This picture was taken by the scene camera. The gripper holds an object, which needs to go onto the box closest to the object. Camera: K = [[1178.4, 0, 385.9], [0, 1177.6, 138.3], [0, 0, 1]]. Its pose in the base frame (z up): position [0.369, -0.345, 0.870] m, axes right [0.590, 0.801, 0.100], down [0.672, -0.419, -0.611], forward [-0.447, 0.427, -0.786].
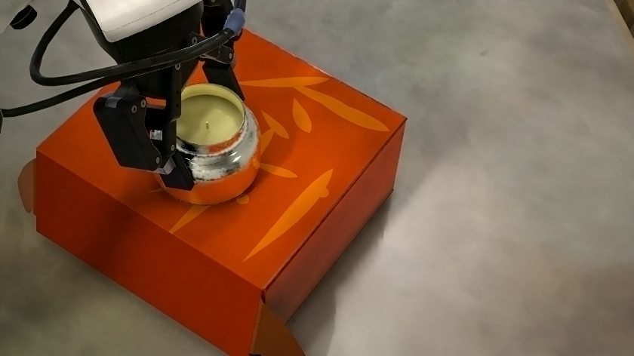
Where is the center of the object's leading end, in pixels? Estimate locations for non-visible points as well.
x=206, y=163
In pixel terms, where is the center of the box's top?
x=209, y=150
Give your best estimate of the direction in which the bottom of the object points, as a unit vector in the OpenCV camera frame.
[-0.11, 0.61, 0.79]
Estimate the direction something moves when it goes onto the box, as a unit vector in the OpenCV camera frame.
[-0.10, 0.61, 0.79]
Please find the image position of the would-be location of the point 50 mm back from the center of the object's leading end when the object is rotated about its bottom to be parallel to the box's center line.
x=204, y=122
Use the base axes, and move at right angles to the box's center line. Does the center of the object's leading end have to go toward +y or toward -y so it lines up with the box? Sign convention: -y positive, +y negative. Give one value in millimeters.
-10.2
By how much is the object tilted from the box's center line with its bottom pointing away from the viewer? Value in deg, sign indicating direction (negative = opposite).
+0.3
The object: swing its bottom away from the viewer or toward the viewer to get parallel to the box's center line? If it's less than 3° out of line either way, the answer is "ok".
ok
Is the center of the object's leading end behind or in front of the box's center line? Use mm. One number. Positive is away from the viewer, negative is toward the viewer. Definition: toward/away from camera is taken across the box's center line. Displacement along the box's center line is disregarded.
-14.9
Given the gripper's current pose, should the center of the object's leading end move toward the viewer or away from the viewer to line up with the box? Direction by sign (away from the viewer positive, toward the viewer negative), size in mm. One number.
+14.9
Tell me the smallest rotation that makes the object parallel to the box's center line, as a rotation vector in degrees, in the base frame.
[0, 0, 0]
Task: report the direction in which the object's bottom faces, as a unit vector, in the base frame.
[-0.01, 0.00, -1.00]
